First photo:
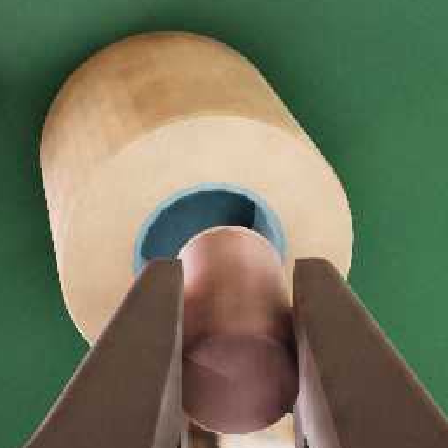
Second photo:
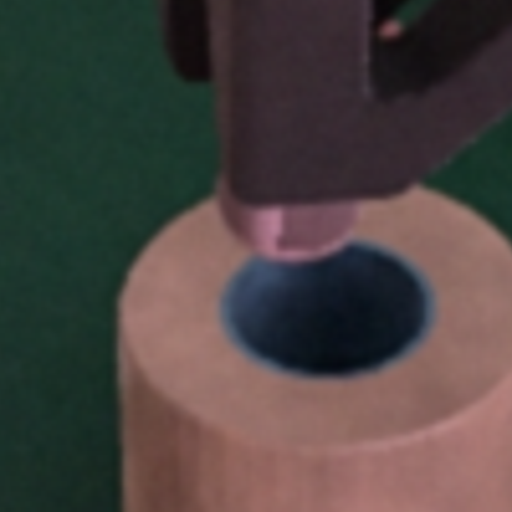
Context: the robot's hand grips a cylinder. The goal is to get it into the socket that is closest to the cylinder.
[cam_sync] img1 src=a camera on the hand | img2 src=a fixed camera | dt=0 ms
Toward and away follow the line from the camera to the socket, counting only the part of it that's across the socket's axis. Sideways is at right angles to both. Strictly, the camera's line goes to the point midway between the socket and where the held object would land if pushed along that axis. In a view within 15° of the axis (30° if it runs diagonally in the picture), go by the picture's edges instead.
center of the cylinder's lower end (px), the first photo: [227, 272]
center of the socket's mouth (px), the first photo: [209, 255]
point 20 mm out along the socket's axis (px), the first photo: [250, 350]
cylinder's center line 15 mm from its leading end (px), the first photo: [235, 357]
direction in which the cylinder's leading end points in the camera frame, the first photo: [-0.03, -0.27, 0.96]
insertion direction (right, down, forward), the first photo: [-0.19, -0.23, 0.95]
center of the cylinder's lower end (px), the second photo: [287, 213]
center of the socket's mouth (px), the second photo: [328, 308]
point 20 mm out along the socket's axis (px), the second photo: [325, 105]
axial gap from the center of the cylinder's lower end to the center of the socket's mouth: 10.5 mm
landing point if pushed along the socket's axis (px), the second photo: [289, 319]
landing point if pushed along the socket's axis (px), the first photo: [207, 228]
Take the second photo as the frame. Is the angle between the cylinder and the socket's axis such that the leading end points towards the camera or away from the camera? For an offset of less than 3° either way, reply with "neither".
away
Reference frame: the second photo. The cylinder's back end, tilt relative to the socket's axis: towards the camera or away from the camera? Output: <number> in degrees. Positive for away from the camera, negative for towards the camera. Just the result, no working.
-8
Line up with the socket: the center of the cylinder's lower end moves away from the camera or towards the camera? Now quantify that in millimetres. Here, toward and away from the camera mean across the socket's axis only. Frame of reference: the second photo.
away, 1.3 mm
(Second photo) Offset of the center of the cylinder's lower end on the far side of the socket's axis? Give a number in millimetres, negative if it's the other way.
-1.3
